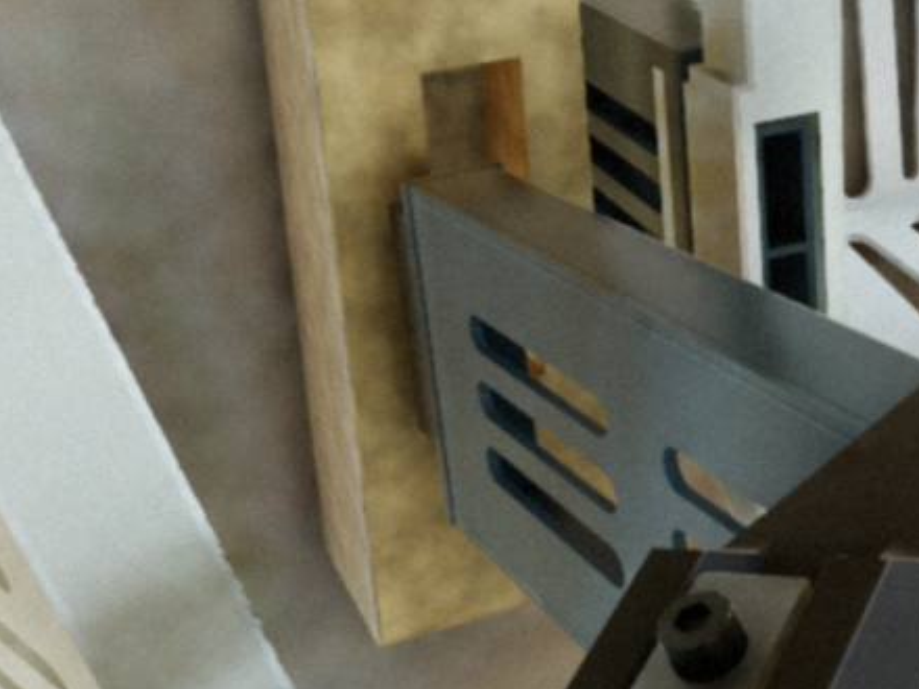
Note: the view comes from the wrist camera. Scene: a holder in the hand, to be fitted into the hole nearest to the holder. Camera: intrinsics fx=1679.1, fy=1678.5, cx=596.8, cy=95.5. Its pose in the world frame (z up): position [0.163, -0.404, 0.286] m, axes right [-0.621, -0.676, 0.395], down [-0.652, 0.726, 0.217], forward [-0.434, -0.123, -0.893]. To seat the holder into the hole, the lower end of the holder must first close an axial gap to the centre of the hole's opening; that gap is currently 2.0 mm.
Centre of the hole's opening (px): (485, 229)
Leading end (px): (429, 312)
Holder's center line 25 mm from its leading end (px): (489, 354)
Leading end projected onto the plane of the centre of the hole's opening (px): (425, 308)
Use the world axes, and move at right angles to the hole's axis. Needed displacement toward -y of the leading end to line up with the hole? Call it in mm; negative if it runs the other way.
16.1
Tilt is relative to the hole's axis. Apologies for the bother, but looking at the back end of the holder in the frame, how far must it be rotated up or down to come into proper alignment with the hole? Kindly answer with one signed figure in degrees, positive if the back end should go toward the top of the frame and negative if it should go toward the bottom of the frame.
-4°
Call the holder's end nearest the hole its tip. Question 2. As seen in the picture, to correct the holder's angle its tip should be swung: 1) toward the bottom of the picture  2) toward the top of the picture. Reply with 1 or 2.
2
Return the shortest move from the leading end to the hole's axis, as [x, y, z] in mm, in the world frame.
[1.8, -16.1, 0.0]
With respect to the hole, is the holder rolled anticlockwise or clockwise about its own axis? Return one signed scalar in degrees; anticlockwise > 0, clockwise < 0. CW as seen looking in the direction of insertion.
1
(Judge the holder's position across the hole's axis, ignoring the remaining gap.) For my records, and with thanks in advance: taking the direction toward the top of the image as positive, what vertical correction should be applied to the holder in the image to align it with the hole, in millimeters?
+12.2 mm
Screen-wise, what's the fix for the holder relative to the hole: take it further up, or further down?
Take it further up on the screen.
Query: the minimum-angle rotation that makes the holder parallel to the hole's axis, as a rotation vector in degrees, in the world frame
[-5, -1, 0]
